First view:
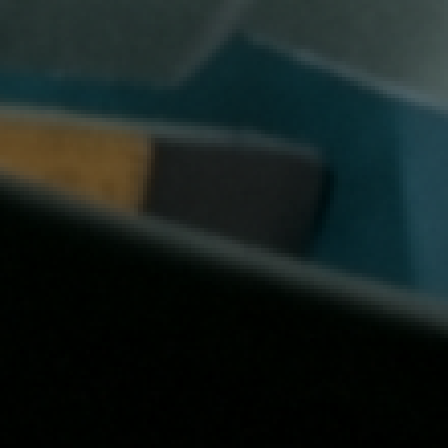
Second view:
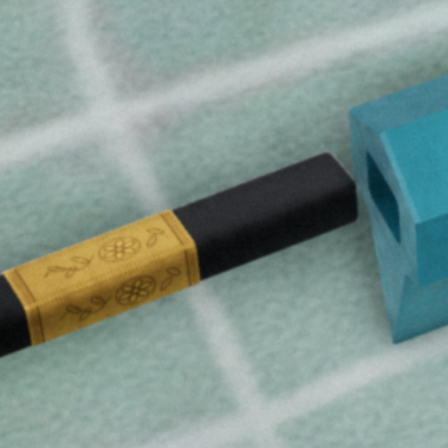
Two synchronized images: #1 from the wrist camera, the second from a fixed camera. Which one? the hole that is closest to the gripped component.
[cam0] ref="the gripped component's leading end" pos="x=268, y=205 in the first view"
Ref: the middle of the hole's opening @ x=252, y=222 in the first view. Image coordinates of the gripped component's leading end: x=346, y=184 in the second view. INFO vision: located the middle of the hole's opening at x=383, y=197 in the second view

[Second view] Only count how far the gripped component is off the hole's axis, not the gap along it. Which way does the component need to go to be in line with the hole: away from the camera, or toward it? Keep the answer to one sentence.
It needs to go away from the camera.
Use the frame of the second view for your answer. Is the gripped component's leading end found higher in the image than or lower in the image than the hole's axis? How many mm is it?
2.5 mm higher
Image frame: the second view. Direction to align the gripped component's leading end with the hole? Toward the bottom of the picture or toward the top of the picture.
Down
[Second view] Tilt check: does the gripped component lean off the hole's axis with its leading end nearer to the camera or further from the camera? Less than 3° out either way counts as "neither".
Further
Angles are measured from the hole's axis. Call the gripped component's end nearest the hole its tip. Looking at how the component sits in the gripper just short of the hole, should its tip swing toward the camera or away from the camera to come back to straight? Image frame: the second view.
Its tip should swing 5.0° toward the camera.
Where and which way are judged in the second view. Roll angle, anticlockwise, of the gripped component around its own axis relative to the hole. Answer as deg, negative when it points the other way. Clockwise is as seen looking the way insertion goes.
8.5
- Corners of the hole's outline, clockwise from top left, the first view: x=222, y=119, x=342, y=170, x=282, y=329, x=164, y=273
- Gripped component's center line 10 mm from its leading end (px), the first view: x=170, y=200
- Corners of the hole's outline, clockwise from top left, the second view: x=365, y=146, x=398, y=202, x=401, y=248, x=369, y=193
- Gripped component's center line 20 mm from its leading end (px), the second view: x=166, y=252
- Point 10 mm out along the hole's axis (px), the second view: x=292, y=230
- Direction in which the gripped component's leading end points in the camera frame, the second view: [0.89, -0.33, 0.32]
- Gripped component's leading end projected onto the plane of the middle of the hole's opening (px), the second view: x=377, y=173
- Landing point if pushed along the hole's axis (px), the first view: x=299, y=212
